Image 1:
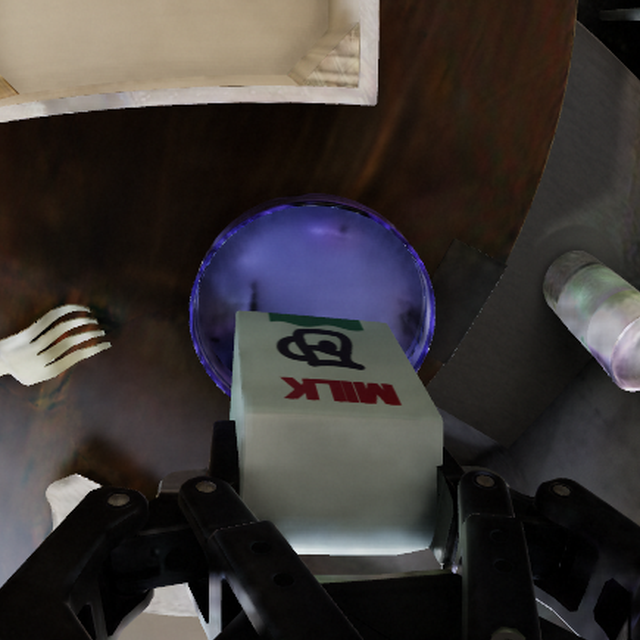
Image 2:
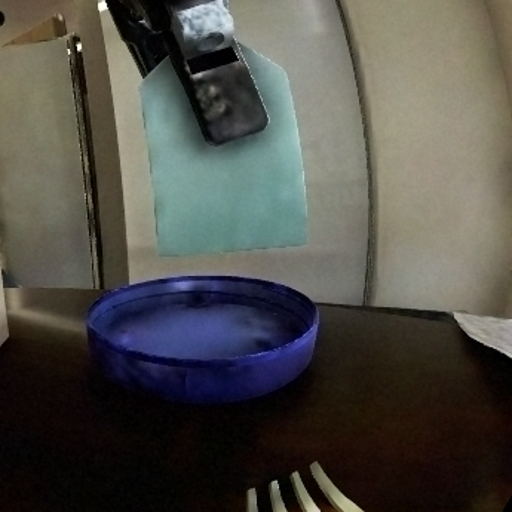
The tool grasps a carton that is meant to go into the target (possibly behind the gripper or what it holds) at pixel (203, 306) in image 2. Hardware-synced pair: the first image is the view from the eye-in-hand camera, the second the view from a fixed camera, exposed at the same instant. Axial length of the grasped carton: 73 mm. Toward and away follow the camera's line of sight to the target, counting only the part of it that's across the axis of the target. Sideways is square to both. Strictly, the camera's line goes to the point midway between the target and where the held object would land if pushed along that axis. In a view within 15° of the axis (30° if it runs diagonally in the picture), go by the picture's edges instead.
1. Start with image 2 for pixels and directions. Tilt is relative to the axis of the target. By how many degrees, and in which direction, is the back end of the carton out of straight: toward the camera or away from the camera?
3°, away from the camera

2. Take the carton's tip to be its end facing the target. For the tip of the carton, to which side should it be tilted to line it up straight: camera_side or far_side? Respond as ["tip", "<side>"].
["tip", "far_side"]

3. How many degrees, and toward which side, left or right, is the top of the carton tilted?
3 degrees, left

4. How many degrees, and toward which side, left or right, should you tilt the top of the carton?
3 degrees, right

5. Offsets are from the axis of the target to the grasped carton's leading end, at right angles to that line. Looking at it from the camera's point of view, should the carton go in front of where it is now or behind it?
behind

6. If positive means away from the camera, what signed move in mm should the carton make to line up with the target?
+2.6 mm

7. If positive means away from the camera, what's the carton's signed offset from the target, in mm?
-2.6 mm

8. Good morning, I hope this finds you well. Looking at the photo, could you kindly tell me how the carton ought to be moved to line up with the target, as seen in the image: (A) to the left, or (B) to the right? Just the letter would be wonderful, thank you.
A

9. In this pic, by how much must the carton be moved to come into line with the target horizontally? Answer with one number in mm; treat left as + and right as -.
+8.7 mm

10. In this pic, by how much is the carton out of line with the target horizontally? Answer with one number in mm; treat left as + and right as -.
-8.7 mm
